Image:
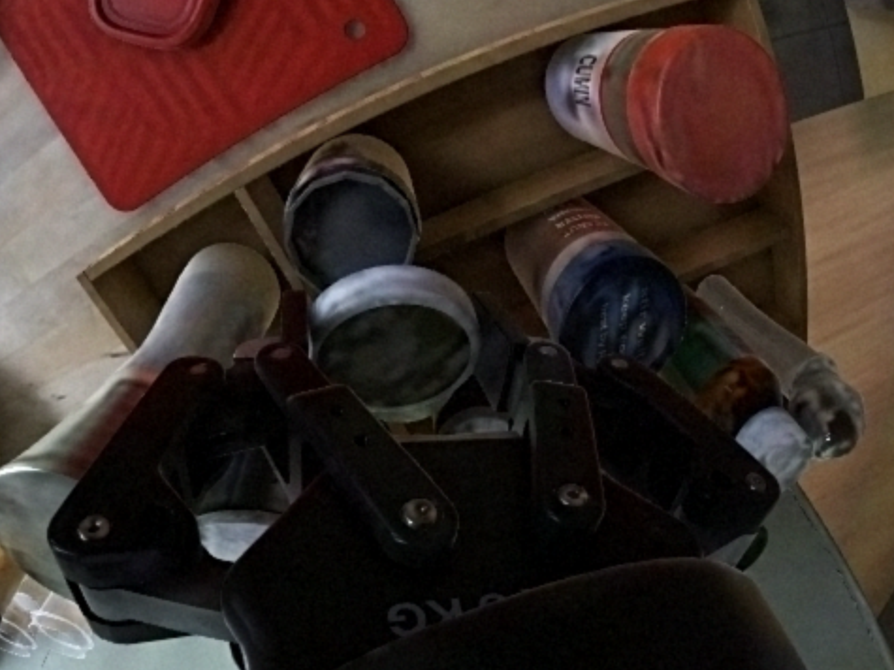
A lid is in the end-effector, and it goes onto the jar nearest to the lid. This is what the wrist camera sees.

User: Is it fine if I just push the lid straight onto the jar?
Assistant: No. Tilt the lid's rear end 6° left and 18° closer to the camera, pivoting on its leading end. Move the lid 14.5 mm left and 17.0 mm closer to the camera. Then slide it straight on.
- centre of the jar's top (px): [350, 240]
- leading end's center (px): [389, 332]
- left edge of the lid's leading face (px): [301, 335]
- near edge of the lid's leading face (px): [399, 262]
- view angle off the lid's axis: 47°
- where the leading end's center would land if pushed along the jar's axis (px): [388, 285]
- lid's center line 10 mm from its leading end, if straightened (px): [390, 348]
